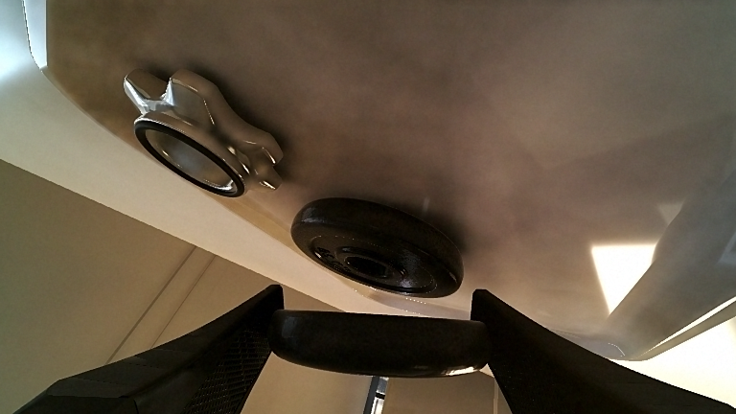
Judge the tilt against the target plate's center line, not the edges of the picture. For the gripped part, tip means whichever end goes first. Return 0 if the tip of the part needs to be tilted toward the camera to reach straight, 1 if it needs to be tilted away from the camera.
1
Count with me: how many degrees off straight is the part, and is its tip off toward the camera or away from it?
5 degrees, toward the camera.
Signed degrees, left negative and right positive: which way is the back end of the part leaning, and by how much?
+15°
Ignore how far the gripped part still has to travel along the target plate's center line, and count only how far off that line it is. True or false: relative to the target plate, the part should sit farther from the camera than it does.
True
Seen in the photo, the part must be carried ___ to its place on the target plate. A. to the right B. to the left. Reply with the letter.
B
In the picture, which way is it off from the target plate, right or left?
right
